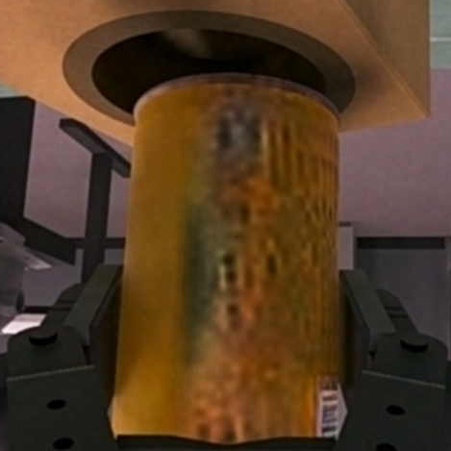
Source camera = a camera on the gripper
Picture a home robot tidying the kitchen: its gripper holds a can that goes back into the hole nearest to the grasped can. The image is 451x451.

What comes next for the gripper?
Shift the can 6.8 mm left and 9.0 mm to the near side. Then slide it straight in.

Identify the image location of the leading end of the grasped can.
[237, 119]

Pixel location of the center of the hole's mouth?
[210, 90]

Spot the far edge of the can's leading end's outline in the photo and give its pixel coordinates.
[234, 153]

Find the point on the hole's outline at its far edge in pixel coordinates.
[210, 133]

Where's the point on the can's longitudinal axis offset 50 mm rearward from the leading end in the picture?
[229, 323]

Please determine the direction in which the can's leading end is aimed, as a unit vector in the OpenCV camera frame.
[0.03, -0.98, 0.18]

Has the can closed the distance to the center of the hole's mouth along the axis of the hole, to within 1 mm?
no

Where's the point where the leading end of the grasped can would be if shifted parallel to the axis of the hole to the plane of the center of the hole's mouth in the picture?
[238, 108]
